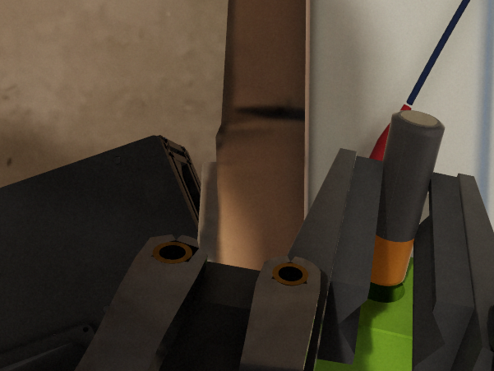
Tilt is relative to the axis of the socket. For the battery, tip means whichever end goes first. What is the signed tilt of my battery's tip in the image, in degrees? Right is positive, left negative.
3°
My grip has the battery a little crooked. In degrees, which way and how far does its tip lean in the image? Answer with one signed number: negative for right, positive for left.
-3°
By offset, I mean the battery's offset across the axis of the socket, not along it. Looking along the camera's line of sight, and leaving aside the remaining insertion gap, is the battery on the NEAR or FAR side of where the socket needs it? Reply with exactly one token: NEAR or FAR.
FAR
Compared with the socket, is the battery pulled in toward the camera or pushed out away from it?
Pushed out
